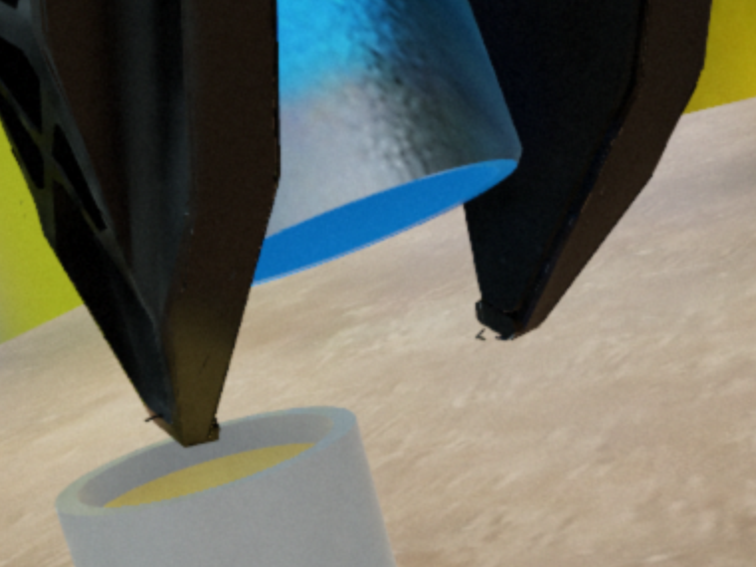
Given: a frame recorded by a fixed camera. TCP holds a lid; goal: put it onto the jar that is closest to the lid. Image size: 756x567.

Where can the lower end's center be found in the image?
(345, 232)

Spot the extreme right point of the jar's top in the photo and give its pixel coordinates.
(357, 414)

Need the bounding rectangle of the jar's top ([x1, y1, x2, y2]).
[55, 406, 355, 515]

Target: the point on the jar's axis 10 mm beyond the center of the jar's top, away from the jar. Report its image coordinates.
(171, 347)

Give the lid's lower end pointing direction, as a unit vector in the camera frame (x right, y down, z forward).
[0.34, 0.94, 0.02]

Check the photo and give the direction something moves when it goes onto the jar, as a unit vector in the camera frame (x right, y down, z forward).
[0.27, 0.92, 0.27]

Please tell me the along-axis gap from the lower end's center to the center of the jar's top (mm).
14.3

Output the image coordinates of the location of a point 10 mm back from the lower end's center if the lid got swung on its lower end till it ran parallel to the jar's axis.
(314, 118)

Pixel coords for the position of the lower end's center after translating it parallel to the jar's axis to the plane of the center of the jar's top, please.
(386, 388)

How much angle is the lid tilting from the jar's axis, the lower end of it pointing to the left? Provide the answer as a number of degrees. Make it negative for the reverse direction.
-4

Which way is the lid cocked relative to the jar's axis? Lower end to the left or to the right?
right

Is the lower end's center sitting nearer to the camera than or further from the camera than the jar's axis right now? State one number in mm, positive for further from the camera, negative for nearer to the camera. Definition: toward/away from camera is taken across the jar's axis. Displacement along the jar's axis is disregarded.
7.6

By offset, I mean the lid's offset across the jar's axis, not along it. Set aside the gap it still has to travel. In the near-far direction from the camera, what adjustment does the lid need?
Move it nearer the camera.

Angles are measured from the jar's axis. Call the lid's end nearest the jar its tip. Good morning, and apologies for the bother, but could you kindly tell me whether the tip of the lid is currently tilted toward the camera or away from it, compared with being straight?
Toward

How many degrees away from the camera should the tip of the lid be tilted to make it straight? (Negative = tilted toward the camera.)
15°

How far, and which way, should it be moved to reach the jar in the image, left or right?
17.0 mm left

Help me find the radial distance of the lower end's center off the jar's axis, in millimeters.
18.6
